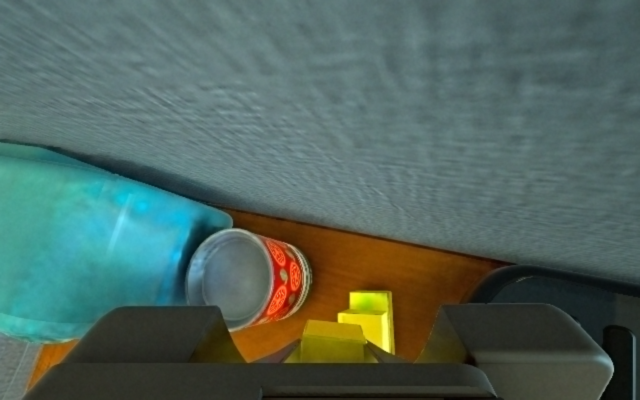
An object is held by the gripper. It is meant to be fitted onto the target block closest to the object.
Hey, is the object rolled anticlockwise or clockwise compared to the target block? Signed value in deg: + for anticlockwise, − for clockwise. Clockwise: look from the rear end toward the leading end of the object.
-7
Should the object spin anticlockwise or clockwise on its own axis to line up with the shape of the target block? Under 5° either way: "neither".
anticlockwise
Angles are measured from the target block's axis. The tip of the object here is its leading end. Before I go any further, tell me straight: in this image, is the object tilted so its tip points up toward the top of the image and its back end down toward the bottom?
Yes
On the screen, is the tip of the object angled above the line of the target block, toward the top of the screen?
Yes
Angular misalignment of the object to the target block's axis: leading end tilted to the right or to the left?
left
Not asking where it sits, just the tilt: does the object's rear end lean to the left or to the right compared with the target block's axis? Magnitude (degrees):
15° right
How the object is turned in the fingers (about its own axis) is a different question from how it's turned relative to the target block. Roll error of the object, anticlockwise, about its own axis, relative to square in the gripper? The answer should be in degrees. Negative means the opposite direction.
-7
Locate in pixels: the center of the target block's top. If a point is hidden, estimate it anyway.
(360, 340)
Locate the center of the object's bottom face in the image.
(332, 349)
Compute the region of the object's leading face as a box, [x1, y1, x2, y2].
[301, 318, 361, 381]
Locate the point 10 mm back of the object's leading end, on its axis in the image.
(332, 356)
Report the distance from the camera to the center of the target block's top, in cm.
20.5 cm
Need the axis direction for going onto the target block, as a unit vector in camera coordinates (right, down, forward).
[0.30, 0.26, 0.92]
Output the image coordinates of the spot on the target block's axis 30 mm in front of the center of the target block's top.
(350, 350)
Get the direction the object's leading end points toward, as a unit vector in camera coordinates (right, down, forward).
[0.04, 0.15, 0.99]
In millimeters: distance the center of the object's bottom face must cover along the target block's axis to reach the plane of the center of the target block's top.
Hard to tell from nearly end-on: roughly 13 to 35 mm. A side view would settle it.
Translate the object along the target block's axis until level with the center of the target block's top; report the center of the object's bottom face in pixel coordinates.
(344, 339)
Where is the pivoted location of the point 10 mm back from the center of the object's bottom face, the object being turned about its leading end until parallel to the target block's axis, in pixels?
(326, 353)
